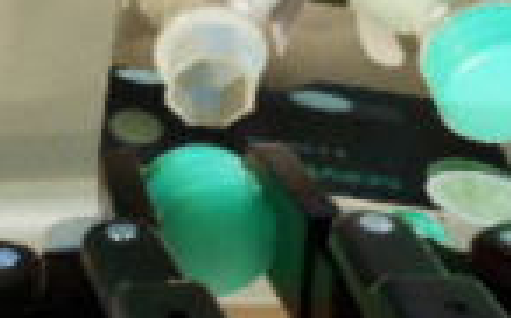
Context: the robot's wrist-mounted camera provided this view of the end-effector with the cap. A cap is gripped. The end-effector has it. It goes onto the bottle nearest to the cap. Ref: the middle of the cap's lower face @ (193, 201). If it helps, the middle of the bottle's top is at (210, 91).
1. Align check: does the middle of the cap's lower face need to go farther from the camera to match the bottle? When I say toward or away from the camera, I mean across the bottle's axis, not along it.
no
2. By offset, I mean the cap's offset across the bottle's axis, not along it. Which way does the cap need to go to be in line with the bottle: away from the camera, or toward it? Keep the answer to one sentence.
It needs to go toward the camera.
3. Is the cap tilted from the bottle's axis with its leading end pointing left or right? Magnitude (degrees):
left, 11°
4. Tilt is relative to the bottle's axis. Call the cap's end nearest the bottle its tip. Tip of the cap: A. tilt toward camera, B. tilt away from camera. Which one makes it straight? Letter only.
A
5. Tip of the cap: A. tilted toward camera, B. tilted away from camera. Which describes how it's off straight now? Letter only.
B
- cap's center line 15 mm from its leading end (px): (208, 240)
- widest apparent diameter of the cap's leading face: 129 px
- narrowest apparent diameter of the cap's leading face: 111 px
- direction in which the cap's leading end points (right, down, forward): [-0.02, -0.39, 0.92]
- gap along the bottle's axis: 28.1 mm
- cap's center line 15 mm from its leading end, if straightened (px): (193, 256)
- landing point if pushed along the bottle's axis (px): (194, 118)
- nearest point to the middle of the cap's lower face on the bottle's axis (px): (212, 173)
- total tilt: 17°
